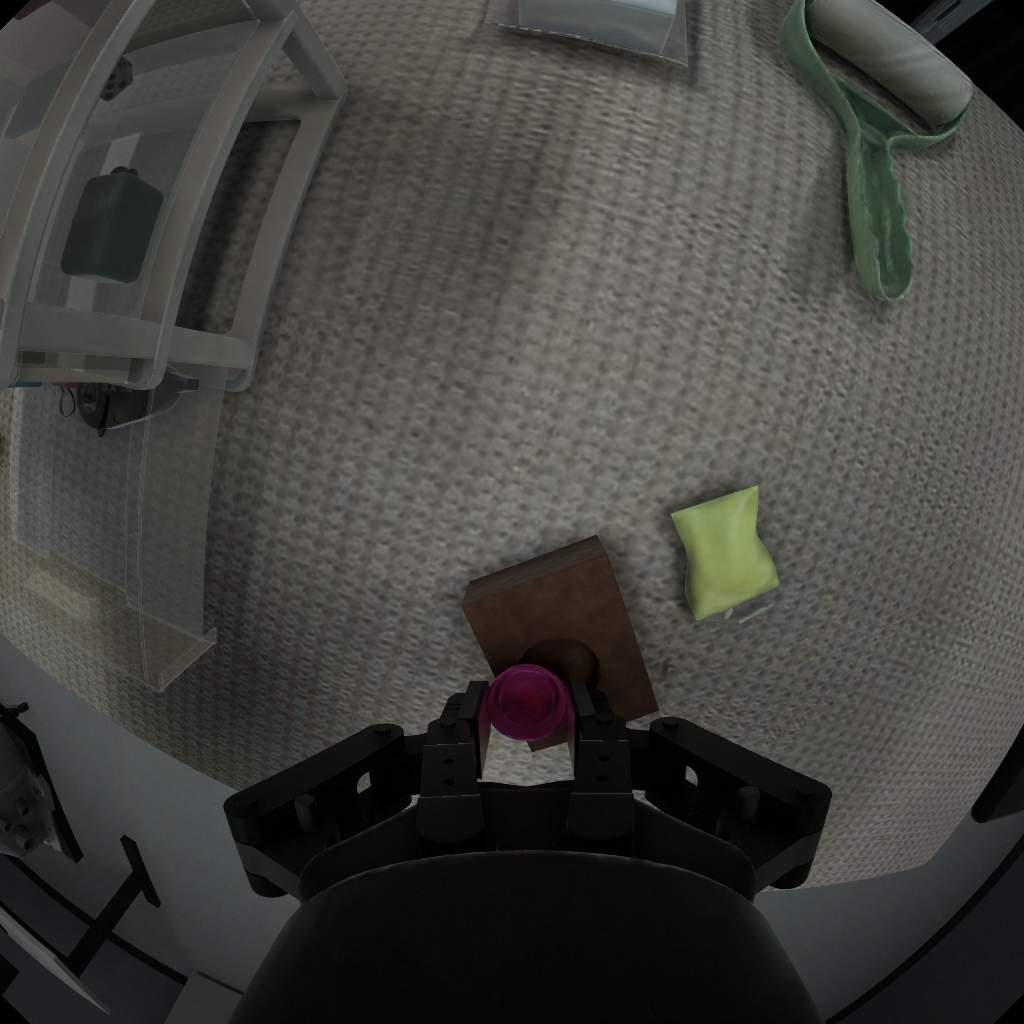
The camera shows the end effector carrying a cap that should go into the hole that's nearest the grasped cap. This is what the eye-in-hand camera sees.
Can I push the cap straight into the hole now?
Not yet. Swing the cap's tail end 9° away from the camera, pivoting on its leading end. Move the cap 12 mm right and 4 mm towards the camera. Then push it straight in.
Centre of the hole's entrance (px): (558, 674)
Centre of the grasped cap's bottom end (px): (526, 694)
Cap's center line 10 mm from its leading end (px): (526, 705)
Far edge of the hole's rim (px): (559, 708)
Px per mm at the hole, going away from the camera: 2.2
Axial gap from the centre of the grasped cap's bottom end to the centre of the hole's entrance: 7 mm
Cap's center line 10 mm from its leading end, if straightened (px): (526, 708)
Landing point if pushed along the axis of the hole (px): (527, 684)
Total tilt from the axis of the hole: 9°
